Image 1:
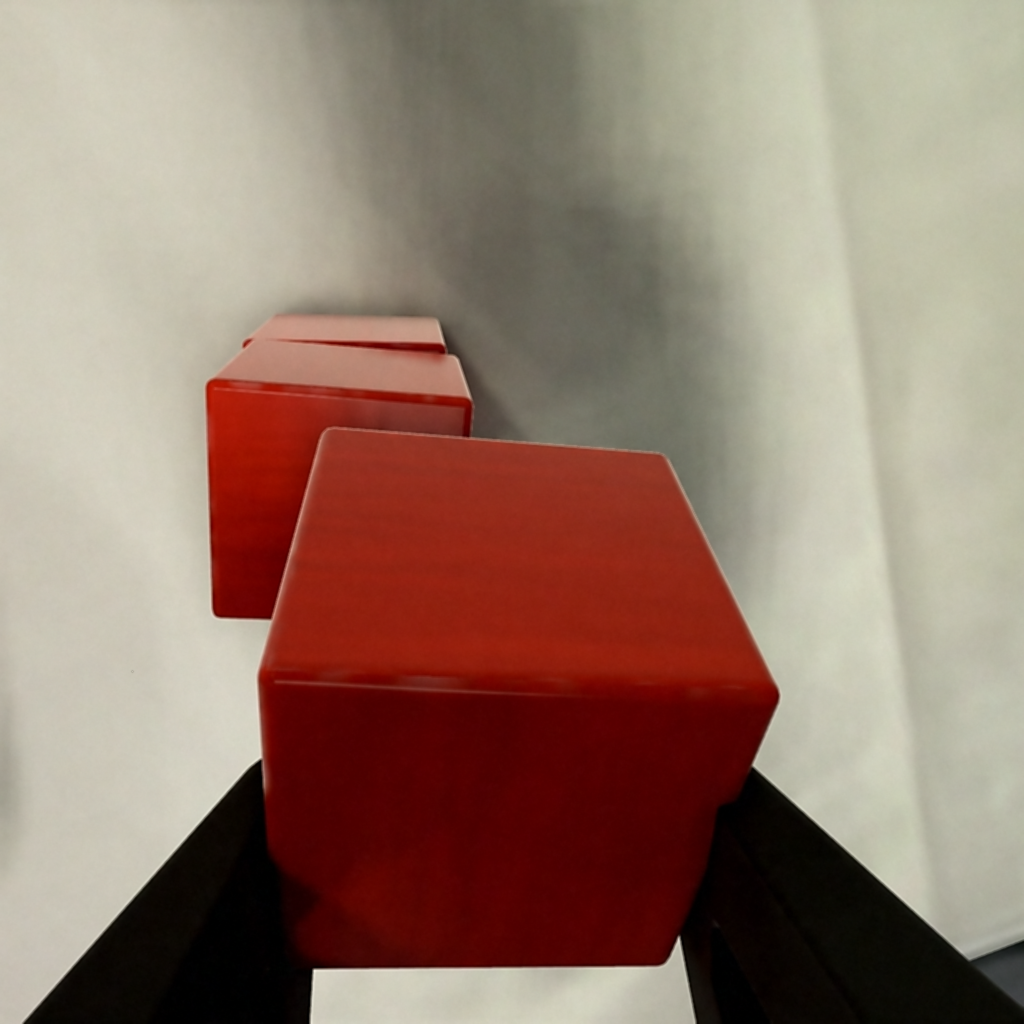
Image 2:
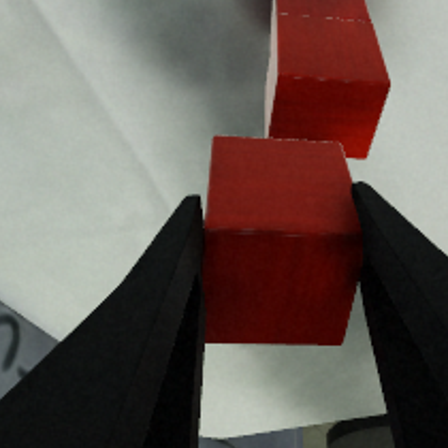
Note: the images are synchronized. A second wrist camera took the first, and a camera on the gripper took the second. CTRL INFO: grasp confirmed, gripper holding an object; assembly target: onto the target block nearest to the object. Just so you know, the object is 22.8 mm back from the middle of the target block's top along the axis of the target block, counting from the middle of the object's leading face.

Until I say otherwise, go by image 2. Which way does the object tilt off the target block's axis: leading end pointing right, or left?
left

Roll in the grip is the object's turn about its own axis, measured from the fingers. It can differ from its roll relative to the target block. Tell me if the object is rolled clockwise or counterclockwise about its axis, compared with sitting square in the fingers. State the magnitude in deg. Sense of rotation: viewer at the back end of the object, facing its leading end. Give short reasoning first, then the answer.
Across its leading end, its midline runs from [207, 186] to [331, 192]
Square in the fingers, that would run from [207, 194] to [332, 184]
So it's rolled about 9° clockwise
Final answer: clockwise, 9 degrees

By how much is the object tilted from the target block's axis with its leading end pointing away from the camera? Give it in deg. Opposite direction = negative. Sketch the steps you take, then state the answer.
Leading end at [270, 189]
30 mm back along its center line: [278, 288]
If it were straight, that would be at [271, 308]
The difference has a component of 15.7 px toward the camera
At about 2.57 px/mm, that's 15.7 / 2.57 = 6.1 mm
Its back end leans asin(6.1 / 30) = 12° that way, so its leading end points away from the camera
Final answer: 12

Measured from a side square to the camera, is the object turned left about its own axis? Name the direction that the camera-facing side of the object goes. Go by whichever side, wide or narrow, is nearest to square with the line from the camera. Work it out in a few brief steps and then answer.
Across its leading end, its midline runs from [207, 186] to [331, 192]
Square to the camera, that would run from [208, 195] to [332, 183]
So it's rolled about 10° right
Final answer: no

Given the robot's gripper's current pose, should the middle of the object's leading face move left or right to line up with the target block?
right
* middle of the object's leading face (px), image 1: [481, 574]
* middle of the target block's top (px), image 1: [338, 513]
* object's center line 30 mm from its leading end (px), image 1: [500, 839]
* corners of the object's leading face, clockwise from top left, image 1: [321, 421], [669, 449], [605, 693], [321, 682]
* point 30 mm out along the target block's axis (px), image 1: [313, 632]
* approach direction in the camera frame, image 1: [-0.12, -0.36, 0.93]
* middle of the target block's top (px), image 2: [325, 121]
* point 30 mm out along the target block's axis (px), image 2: [337, 209]
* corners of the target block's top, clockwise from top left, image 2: [277, 73], [393, 83], [367, 162], [264, 154]
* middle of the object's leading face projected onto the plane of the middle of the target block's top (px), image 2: [270, 124]
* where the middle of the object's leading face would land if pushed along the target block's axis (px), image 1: [465, 497]
